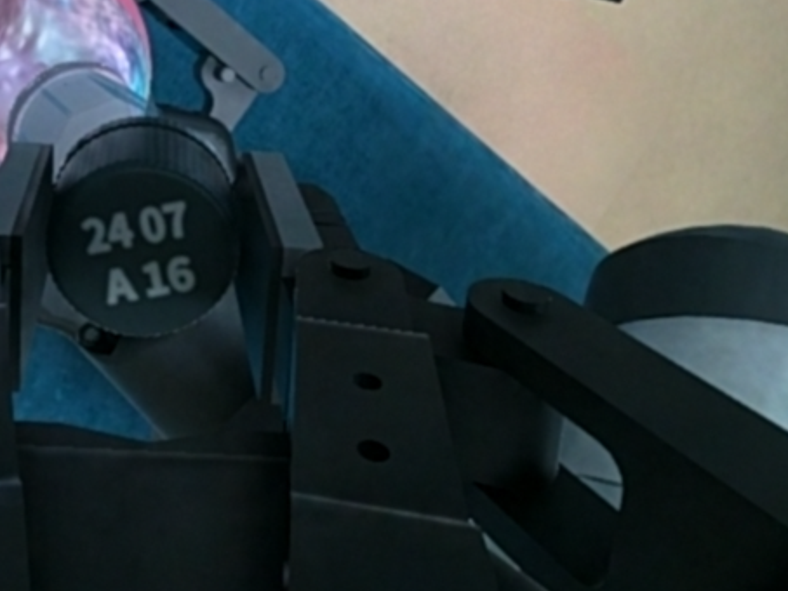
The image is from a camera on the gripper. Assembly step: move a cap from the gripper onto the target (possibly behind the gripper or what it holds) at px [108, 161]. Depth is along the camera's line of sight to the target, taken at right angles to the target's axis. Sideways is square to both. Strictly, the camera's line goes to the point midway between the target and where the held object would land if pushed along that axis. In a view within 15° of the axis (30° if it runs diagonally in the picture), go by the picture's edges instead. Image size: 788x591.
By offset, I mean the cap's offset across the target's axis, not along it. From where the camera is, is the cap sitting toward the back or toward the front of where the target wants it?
back

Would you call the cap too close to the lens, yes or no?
No

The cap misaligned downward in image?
Yes

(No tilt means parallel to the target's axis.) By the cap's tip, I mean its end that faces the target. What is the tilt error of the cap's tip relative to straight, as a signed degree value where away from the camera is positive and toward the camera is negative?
+18°

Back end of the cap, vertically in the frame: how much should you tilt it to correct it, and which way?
19°, up

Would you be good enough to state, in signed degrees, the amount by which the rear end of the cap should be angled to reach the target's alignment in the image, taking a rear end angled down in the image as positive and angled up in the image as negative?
-19°
